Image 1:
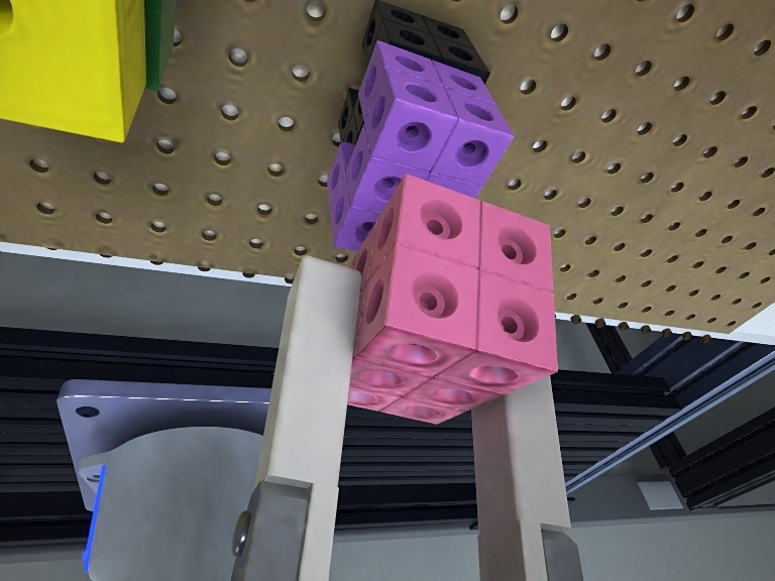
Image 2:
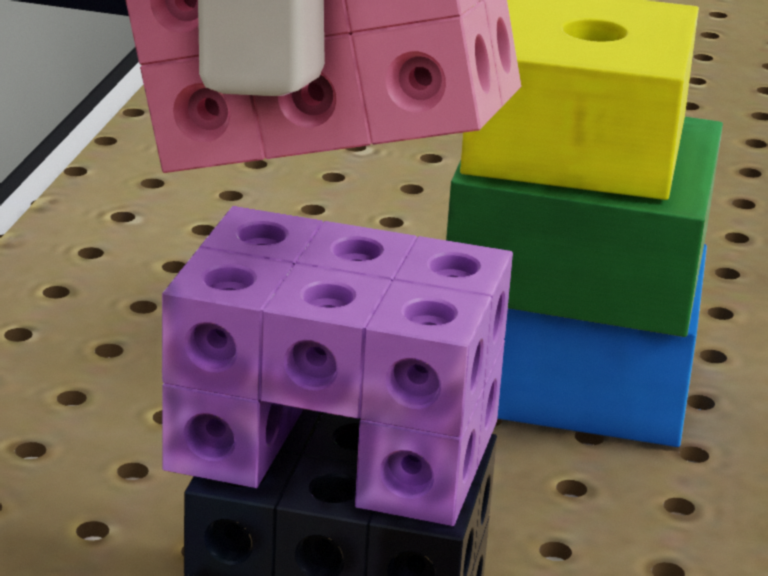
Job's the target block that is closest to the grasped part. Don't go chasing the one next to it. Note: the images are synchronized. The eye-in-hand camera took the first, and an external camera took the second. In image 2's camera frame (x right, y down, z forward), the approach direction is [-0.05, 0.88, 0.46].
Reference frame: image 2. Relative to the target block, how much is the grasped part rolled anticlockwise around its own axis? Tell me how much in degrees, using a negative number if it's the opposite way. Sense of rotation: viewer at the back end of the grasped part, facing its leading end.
+1

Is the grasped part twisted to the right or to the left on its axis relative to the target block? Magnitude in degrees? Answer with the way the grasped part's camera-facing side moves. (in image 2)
Right, 1°

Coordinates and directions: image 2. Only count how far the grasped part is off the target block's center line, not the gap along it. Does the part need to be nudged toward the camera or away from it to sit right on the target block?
Toward it

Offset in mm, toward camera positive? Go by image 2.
-1.7 mm

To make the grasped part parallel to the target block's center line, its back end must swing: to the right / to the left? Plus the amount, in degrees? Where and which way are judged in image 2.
Right, 13°

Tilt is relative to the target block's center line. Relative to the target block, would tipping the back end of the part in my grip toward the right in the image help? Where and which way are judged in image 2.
Yes

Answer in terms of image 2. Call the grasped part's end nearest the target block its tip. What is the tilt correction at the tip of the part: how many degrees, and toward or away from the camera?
14° away from the camera

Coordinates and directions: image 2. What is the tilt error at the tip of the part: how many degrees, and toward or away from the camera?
14° toward the camera
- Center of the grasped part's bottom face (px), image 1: [429, 257]
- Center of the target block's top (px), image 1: [417, 196]
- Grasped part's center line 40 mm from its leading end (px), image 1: [417, 387]
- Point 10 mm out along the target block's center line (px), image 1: [423, 215]
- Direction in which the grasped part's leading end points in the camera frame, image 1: [0.12, -0.87, 0.49]
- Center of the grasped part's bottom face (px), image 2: [347, 129]
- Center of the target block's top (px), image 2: [342, 270]
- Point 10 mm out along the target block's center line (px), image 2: [345, 224]
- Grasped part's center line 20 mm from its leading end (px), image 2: [327, 24]
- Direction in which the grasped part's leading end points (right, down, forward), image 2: [0.18, 0.95, 0.24]
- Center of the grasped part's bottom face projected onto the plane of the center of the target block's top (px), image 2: [340, 266]
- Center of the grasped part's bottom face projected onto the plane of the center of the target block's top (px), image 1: [412, 197]

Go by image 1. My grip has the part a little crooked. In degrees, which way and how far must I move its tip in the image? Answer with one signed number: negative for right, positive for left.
17°

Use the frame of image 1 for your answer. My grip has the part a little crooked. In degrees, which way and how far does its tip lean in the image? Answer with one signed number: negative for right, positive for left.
-17°
